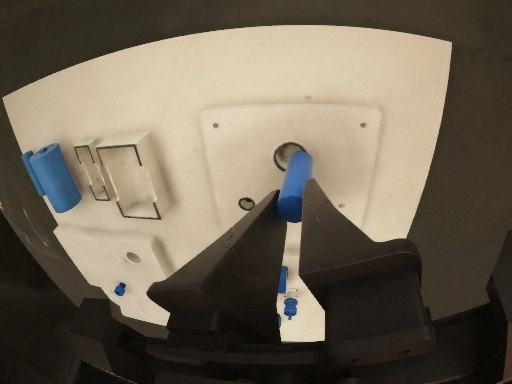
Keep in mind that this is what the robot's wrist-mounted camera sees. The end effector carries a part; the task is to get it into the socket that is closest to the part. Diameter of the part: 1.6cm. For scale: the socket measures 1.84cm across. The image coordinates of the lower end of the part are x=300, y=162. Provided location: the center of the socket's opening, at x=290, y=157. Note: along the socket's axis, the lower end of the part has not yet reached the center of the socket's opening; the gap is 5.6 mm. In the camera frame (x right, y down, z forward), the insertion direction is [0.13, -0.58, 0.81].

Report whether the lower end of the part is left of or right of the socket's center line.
right
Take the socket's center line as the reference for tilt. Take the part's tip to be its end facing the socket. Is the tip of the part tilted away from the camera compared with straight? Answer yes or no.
yes
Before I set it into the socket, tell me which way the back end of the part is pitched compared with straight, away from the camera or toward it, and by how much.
Toward the camera by 3°
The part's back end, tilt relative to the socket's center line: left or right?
left
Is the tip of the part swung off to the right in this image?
Yes.
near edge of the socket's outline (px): x=290, y=144
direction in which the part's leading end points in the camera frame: [0.21, -0.53, 0.82]
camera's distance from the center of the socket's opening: 16.7 cm
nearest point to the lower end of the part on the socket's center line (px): x=290, y=161
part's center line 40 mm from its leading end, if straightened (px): x=302, y=201
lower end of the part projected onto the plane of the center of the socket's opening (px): x=300, y=158
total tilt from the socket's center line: 5 degrees
